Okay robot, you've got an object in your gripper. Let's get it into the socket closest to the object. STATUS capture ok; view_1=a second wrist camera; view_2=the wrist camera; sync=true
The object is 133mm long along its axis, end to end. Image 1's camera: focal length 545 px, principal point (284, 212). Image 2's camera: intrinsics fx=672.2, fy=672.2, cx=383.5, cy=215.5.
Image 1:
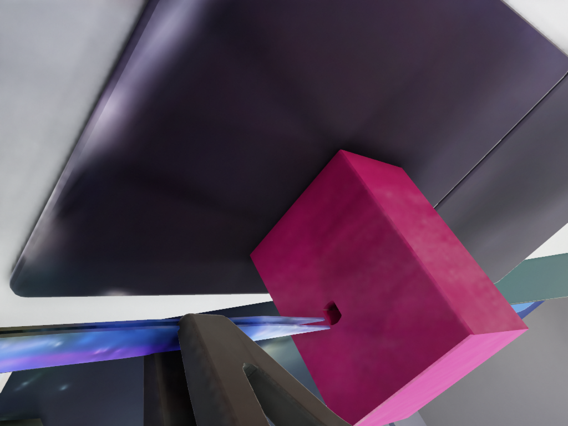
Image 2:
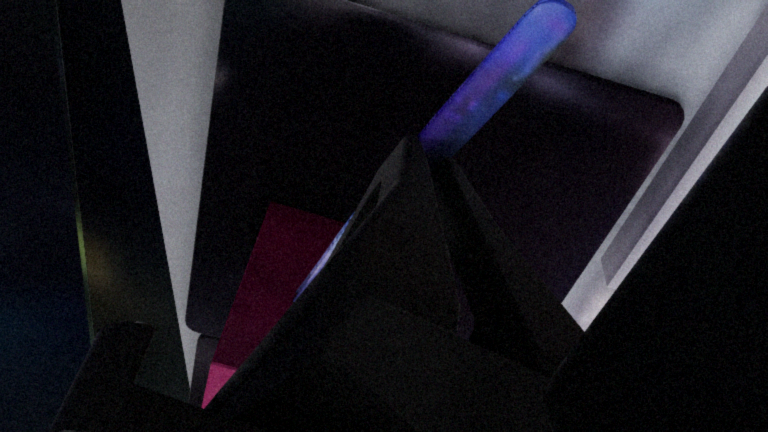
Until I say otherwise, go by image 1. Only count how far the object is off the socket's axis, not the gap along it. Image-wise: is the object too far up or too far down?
Too far down

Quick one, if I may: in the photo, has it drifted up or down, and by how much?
Down, 3.2 mm

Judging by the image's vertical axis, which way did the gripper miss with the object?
Down

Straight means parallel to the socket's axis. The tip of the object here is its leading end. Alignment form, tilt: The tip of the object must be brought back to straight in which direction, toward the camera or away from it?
The tip must be brought back 17° toward the camera.

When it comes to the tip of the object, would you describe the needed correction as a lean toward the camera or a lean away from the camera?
Toward

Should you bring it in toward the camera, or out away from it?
In toward the camera

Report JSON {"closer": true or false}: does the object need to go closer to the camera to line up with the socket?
{"closer": true}
